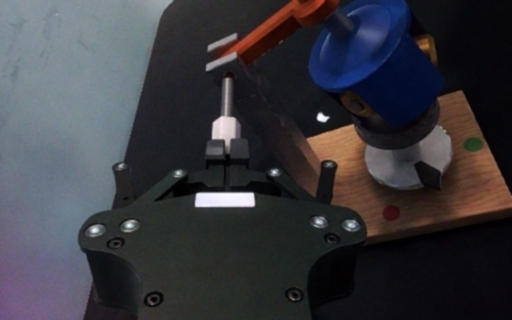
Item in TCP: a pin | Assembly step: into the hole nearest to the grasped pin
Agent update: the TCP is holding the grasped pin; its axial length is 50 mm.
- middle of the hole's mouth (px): [229, 76]
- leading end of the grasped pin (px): [228, 80]
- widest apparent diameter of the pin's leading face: 11 px
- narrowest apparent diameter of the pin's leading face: 7 px
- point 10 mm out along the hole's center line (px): [229, 89]
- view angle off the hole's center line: 43 deg
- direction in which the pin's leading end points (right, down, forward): [-0.01, -0.88, 0.48]
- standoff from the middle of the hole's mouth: 8.6 mm
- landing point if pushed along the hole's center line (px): [228, 69]
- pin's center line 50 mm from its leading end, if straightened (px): [225, 154]
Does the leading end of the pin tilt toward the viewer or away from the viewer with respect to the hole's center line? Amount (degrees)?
toward, 7 deg
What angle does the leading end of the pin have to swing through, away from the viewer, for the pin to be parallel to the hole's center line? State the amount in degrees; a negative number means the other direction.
7
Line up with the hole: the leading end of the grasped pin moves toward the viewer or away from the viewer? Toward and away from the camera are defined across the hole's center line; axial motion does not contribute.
away
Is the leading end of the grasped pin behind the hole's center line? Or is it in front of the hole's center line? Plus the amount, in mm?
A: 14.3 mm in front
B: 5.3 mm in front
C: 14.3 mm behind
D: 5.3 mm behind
B
